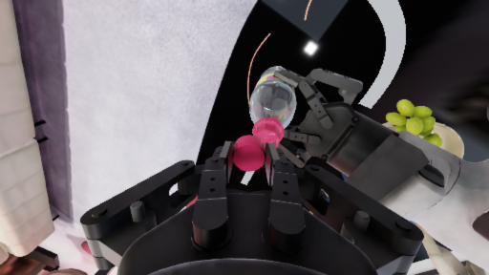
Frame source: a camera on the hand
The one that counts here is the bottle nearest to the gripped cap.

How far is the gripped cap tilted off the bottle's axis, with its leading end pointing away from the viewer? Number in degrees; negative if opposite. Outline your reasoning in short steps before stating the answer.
If it were straight, the gripped cap would be seen about 36° from end-on
It's seen about 30° from end-on
Its back end leans 36 - 30 = 6° toward the viewer, so its leading end points away from the viewer
So: 6
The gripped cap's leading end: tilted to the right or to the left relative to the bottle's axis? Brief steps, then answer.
Leading end at (249, 149)
10 mm back along its center line: (249, 155)
If it were straight, that would be at (247, 155)
The difference has a component of 1.4 px to the right
At about 1.12 px/mm, that's 1.4 / 1.12 = 1.2 mm
Its back end leans asin(1.2 / 10) = 7° that way, so its leading end points to the left
So: Left
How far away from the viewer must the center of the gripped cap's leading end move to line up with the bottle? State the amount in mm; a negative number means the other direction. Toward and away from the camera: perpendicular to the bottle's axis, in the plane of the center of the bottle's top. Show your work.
Leading end at (249, 149), bottle at (266, 140)
Gap along the axis ≈ 6.6 mm
Pushed straight on, it lands at (250, 145)
Its miss has a component of 8.4 px away from the viewer
Scale that way ≈ 0.87 px/mm
Offset = 8.4 / 0.87 = 9.7 mm
So: -9.7
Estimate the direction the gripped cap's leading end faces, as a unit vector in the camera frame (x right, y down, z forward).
[0.04, -0.43, 0.90]
